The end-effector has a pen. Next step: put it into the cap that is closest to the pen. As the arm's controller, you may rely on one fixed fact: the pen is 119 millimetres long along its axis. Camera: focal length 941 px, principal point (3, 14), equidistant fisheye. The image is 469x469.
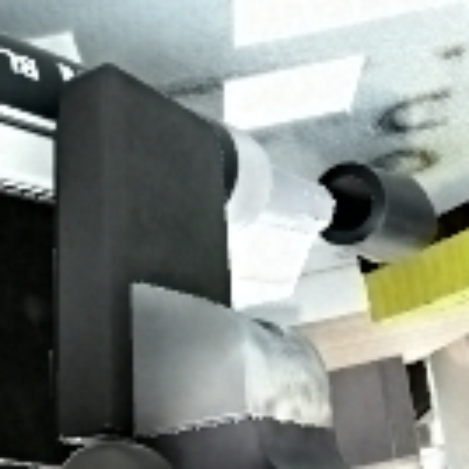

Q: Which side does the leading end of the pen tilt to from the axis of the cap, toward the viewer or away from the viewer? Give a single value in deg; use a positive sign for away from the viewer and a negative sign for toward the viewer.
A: -0.8
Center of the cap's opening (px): (346, 203)
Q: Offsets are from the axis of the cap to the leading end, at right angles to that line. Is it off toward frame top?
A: No
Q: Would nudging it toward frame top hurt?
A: No
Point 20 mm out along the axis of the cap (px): (297, 187)
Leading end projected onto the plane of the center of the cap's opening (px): (340, 217)
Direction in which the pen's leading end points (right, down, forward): [0.70, 0.30, 0.65]
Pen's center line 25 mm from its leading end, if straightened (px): (238, 187)
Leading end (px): (311, 209)
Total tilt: 0.8°
